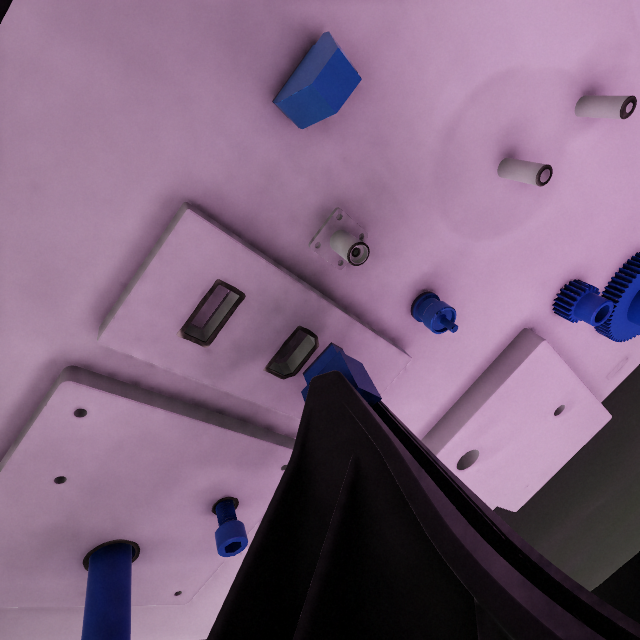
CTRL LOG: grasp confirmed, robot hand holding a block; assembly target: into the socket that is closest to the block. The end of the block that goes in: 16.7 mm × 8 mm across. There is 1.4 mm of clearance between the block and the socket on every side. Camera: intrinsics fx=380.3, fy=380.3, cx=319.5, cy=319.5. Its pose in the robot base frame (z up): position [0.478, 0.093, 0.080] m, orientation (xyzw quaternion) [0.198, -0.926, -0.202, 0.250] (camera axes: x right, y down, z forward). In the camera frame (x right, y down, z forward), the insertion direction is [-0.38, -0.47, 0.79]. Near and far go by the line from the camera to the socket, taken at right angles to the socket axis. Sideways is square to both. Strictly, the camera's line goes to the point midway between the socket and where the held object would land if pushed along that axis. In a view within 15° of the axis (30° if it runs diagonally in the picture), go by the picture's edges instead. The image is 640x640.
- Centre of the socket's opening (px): (294, 354)
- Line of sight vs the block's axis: 45.5 degrees
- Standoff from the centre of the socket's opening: 9 mm
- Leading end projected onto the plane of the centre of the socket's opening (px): (314, 348)
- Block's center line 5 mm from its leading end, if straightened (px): (329, 369)
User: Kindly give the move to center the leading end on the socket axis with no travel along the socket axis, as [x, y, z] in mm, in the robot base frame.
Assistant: [7.1, 5.0, 0.0]
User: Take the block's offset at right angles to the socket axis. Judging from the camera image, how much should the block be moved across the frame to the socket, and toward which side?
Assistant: 8 mm toward the left
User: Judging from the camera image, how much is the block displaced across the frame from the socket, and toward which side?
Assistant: 8 mm toward the right
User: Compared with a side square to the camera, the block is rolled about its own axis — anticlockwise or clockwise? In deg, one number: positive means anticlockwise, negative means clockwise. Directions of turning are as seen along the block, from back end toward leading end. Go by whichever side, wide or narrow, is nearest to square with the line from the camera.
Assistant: 29.4
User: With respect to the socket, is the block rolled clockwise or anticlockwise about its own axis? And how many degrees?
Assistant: Anticlockwise, 1.5 degrees
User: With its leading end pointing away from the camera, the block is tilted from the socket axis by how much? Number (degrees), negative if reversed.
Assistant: -2.6
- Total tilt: 7.4 degrees
